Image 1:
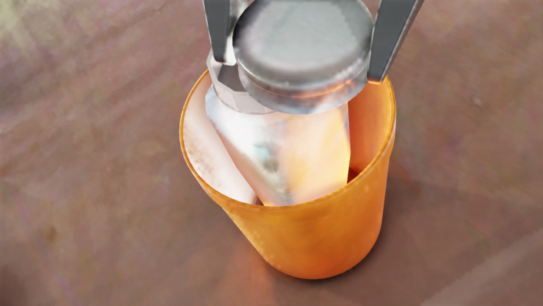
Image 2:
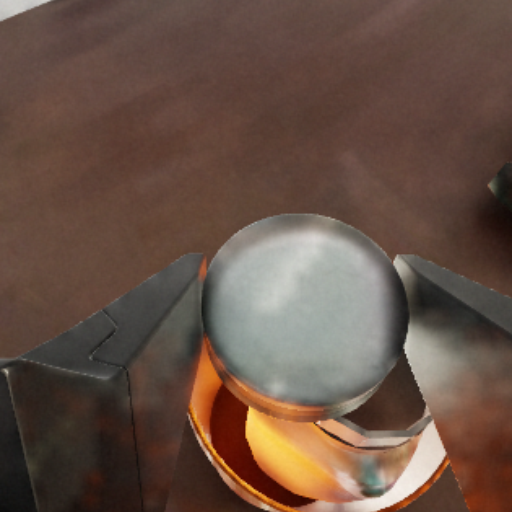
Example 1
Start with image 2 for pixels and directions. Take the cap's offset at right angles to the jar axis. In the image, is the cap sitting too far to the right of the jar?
No

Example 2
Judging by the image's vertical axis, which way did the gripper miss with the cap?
Up

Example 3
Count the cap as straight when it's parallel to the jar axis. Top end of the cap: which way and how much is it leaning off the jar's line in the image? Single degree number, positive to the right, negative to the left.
-4°

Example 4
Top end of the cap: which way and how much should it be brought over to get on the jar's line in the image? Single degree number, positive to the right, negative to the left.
4°

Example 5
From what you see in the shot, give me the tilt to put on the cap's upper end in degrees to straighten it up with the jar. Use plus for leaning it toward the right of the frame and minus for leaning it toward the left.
4°
